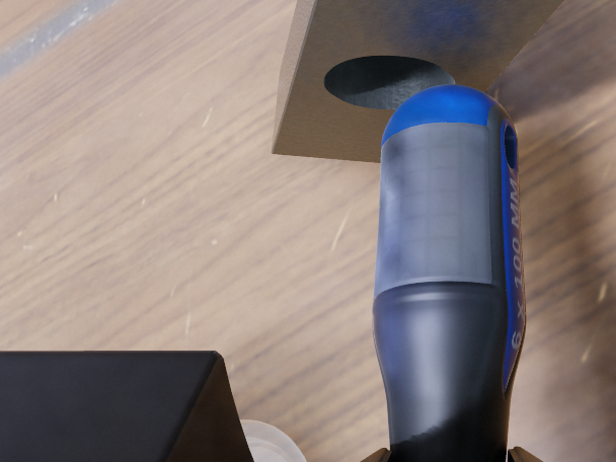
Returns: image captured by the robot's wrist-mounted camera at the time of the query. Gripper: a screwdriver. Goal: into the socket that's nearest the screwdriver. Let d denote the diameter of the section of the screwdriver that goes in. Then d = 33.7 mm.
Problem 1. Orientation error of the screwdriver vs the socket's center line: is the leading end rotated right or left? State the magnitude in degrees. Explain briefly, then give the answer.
Leading end at (449, 95)
50 mm back along its center line: (450, 290)
If it were straight, that would be at (451, 294)
The difference has a component of 2.2 px left
At about 4.41 px/mm, that's 2.2 / 4.41 = 0.5 mm
Its back end leans asin(0.5 / 50) = 1° that way, so its leading end points right
Final answer: 1 deg right
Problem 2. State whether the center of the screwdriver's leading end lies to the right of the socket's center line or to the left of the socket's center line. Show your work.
Leading end at (449, 95), socket at (389, 84)
Gap along the axis ≈ 5.3 mm
Pushed straight in, it lands at (449, 77)
Its miss has a component of 59.5 px right
Scale that way ≈ 3.79 px/mm
Offset = 59.5 / 3.79 = 15.7 mm
Final answer: Right
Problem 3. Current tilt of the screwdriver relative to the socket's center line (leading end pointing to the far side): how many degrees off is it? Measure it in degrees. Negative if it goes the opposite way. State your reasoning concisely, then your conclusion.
Leading end at (449, 95)
50 mm back along its center line: (450, 290)
If it were straight, that would be at (451, 294)
The difference has a component of 3.3 px to the near side
At about 0.73 px/mm, that's 3.3 / 0.73 = 4.5 mm
Its back end leans asin(4.5 / 50) = 5° that way, so its leading end points to the far side
Final answer: 5
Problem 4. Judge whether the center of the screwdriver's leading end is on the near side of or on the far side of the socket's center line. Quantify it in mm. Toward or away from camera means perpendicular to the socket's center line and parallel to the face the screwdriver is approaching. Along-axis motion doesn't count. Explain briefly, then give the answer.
Leading end at (449, 95), socket at (389, 84)
Gap along the axis ≈ 5.3 mm
Pushed straight in, it lands at (449, 77)
Its miss has a component of 8.3 px to the near side
Scale that way ≈ 1.6 px/mm
Offset = 8.3 / 1.6 = 5.2 mm
Final answer: 5.2 mm to the near side
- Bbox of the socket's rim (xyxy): [323, 55, 454, 109]
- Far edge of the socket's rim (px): (391, 110)
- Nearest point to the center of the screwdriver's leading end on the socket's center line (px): (389, 103)
